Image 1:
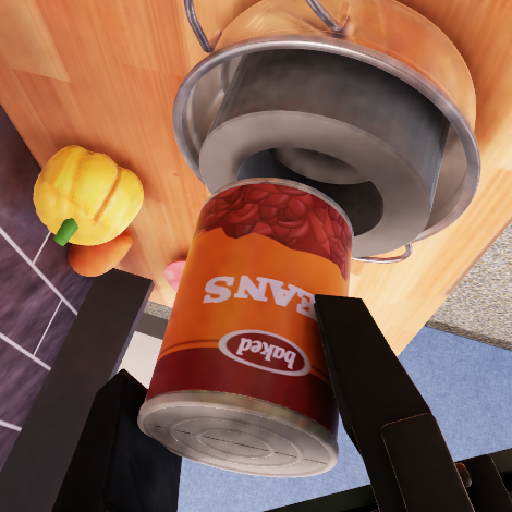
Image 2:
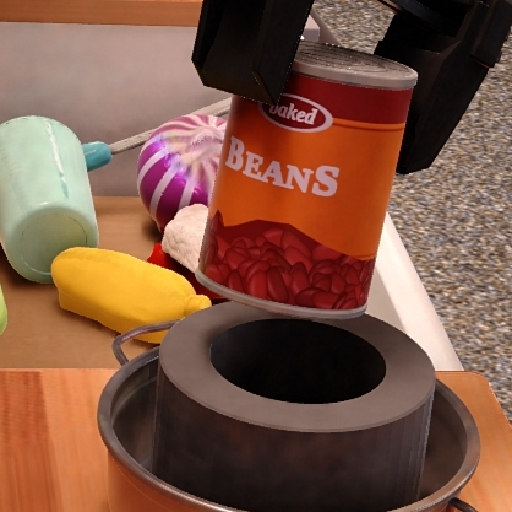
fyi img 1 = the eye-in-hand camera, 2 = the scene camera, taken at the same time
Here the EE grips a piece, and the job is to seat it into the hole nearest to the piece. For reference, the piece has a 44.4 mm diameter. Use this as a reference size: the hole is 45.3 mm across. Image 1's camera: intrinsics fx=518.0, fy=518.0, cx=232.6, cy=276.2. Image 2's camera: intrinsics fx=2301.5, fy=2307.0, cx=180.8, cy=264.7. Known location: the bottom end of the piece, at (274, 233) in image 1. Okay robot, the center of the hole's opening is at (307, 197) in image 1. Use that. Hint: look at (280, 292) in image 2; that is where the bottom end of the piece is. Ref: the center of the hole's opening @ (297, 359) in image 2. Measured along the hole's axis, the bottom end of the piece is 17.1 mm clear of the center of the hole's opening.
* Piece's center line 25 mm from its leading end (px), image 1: (260, 306)
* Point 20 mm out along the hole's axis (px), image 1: (289, 253)
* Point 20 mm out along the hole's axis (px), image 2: (305, 289)
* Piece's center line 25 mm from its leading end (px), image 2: (300, 197)
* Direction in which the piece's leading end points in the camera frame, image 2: [-0.19, 0.95, 0.24]
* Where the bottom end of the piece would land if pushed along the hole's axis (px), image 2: (274, 352)
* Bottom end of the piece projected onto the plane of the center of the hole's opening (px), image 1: (291, 185)

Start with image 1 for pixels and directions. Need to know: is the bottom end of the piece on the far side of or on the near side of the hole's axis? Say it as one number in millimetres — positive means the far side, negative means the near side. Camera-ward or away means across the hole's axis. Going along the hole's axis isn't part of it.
-3.4

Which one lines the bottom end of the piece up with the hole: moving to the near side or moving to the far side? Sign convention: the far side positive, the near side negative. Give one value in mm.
3.4

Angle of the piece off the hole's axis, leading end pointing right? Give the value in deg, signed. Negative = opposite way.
-7

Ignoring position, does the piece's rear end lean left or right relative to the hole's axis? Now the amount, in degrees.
7° right

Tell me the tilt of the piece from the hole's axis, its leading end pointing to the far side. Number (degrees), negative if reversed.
12

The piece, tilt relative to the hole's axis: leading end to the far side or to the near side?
Far side

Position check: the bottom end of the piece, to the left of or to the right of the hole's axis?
Left

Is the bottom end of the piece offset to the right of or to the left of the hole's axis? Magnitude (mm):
5.8 mm left

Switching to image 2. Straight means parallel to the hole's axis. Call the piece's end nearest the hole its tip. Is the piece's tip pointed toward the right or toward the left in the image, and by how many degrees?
Toward the left, 6°

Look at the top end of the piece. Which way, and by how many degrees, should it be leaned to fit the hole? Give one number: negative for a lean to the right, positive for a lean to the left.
+6°

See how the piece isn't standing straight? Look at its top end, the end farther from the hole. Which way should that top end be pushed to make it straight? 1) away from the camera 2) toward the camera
2

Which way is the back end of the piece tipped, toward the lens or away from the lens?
Away from the lens
